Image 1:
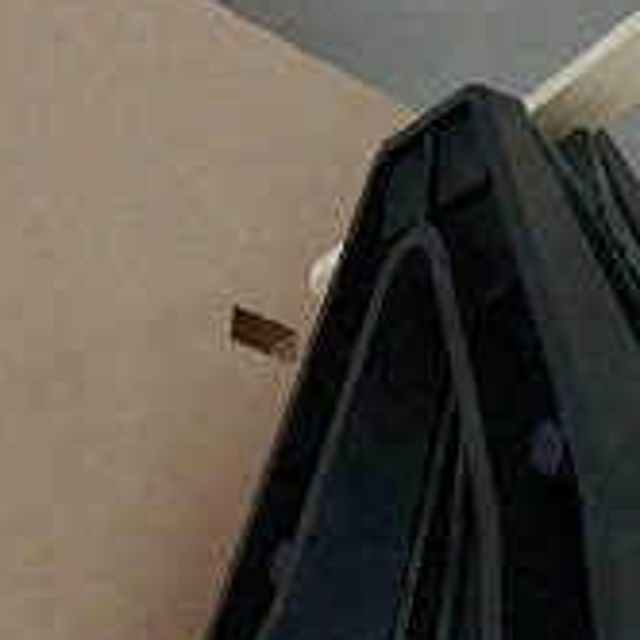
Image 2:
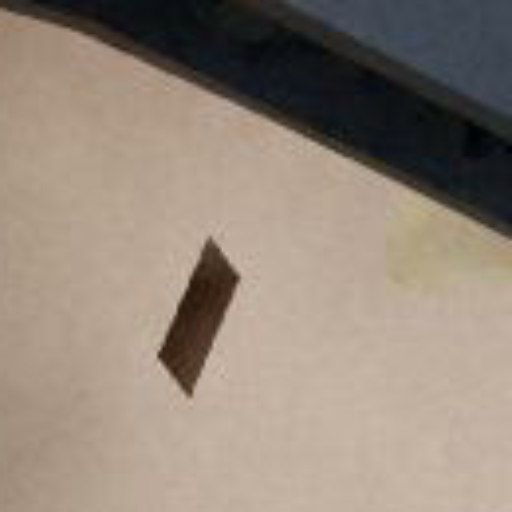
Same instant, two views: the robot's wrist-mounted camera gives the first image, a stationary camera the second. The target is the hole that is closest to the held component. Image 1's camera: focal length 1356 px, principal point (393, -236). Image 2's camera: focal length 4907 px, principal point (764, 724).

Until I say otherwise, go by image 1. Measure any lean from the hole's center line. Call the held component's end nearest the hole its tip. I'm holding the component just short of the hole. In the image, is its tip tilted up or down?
Down
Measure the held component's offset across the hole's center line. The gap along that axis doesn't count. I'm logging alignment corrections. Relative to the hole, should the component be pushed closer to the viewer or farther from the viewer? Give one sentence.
It should be pushed farther from the viewer.
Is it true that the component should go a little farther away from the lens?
Yes
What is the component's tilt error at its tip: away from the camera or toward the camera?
The tip is off by 3° away from the camera.
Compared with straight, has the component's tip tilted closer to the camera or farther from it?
Farther from the camera.
